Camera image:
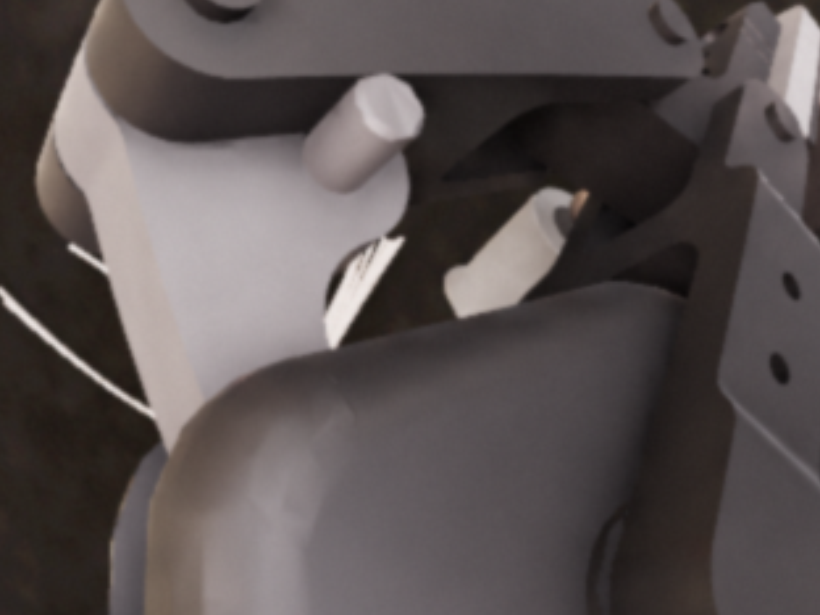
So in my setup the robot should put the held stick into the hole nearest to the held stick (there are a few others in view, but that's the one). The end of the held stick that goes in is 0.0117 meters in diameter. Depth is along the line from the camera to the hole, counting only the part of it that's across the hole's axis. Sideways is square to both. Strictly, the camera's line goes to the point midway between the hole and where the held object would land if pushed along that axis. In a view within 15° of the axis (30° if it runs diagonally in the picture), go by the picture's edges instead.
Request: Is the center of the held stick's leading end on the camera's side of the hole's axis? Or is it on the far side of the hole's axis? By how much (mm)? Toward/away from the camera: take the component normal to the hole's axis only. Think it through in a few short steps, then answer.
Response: Leading end at [587, 223], hole at [578, 231]
Gap along the axis ≈ 2.4 mm
Pushed straight in, it lands at [579, 231]
Its miss has a component of 0.7 px away from the camera
Scale that way ≈ 2.41 px/mm
Offset = 0.7 / 2.41 = 0.3 mm
So: far side, 0.3 mm

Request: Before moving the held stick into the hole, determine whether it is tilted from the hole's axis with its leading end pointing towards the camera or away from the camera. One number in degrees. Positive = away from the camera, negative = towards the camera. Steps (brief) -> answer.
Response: Leading end at [587, 223]
10 mm back along its center line: [625, 198]
If it were straight, that would be at [621, 190]
The difference has a component of 2.4 px towards the camera
At about 2.15 px/mm, that's 2.4 / 2.15 = 1.1 mm
Its back end leans asin(1.1 / 10) = 6° that way, so its leading end points away from the camera
So: 6

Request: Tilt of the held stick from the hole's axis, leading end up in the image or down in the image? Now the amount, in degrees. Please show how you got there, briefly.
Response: Leading end at [587, 223]
10 mm back along its center line: [625, 198]
If it were straight, that would be at [621, 190]
The difference has a component of 8.4 px down in the image
At about 5.38 px/mm, that's 8.4 / 5.38 = 1.6 mm
Its back end leans asin(1.6 / 10) = 9° that way, so its leading end points up in the image
So: up, 9°

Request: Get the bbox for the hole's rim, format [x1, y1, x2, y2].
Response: [553, 206, 602, 256]

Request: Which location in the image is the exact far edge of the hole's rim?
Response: [588, 221]
